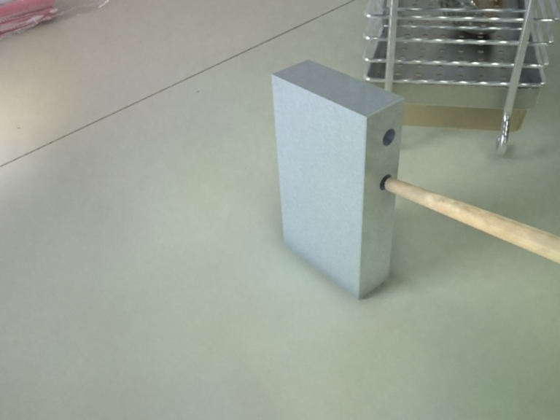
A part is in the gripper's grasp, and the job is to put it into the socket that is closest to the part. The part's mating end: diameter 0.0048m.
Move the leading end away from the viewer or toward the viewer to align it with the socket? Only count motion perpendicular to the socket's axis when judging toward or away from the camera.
Away

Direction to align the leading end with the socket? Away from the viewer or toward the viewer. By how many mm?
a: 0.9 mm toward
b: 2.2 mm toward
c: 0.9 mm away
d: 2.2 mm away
d

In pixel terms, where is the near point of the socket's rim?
(381, 180)

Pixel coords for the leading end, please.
(389, 183)

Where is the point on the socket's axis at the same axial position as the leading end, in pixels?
(391, 185)

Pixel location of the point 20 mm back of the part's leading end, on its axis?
(440, 203)

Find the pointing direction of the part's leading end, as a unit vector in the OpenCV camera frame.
[-0.58, -0.32, 0.75]

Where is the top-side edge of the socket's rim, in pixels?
(389, 174)

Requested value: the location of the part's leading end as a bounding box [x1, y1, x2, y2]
[384, 177, 393, 190]

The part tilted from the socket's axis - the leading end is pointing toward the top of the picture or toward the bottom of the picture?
Down

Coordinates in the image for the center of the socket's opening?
(385, 182)

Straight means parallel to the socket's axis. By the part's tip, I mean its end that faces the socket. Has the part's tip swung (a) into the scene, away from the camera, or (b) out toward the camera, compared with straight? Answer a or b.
a
